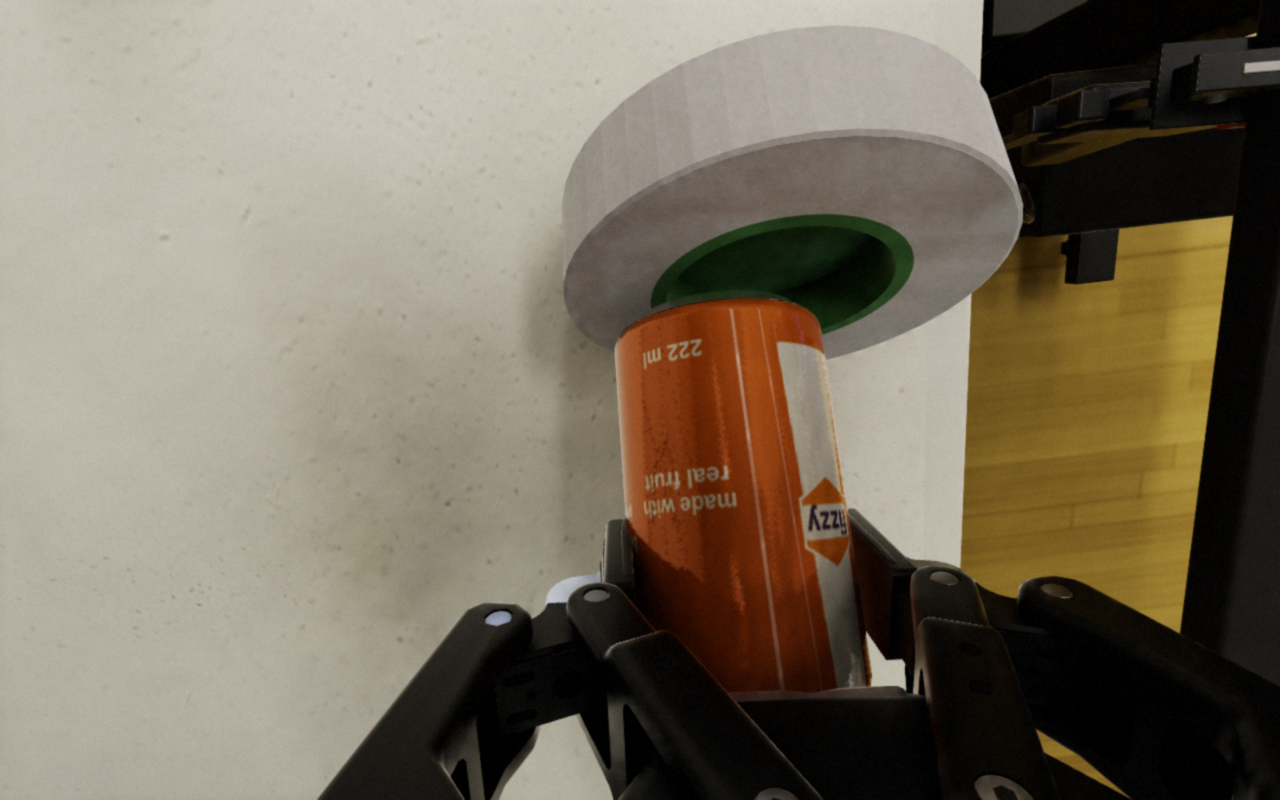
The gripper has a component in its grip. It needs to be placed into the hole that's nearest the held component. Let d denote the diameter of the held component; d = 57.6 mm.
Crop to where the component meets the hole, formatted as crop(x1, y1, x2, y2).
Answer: crop(280, 80, 1000, 800)
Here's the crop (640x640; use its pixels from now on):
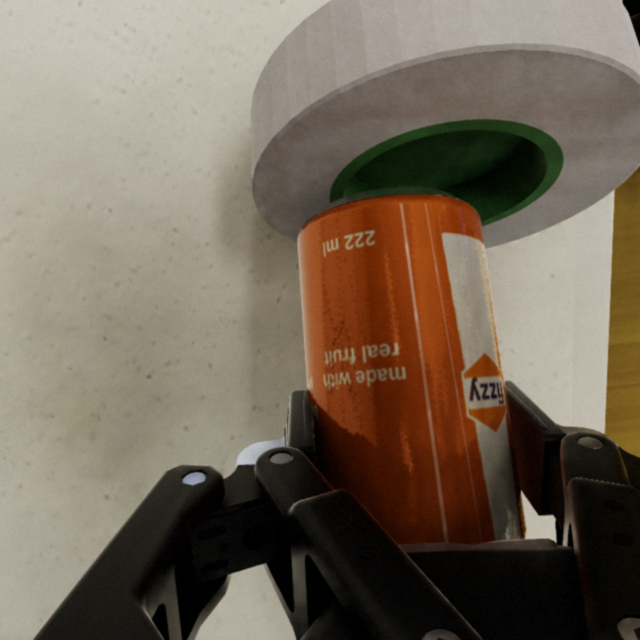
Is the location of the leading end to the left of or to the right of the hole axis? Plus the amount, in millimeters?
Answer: Left, 18.6 mm
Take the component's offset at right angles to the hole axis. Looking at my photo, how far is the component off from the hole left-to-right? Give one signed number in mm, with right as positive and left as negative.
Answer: -18.6 mm
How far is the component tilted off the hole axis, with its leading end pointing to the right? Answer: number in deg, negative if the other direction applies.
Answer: 1
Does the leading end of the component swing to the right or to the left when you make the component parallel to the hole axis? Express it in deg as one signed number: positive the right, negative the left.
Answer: -1
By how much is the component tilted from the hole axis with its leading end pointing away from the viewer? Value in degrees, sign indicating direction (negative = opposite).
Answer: -7
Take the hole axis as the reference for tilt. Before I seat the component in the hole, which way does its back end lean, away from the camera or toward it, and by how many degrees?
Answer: Away from the camera, by 7 degrees.
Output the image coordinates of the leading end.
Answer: (385, 214)
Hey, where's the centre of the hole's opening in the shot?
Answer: (441, 190)
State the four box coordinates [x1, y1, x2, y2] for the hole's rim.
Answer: [343, 129, 547, 233]
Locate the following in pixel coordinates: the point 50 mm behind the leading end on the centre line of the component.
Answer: (401, 371)
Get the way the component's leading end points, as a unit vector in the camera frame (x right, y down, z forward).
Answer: [-0.07, -0.97, 0.21]
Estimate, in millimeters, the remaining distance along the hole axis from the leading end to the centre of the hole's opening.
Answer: 5.5 mm
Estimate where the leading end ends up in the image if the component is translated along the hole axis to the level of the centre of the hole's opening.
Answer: (383, 199)
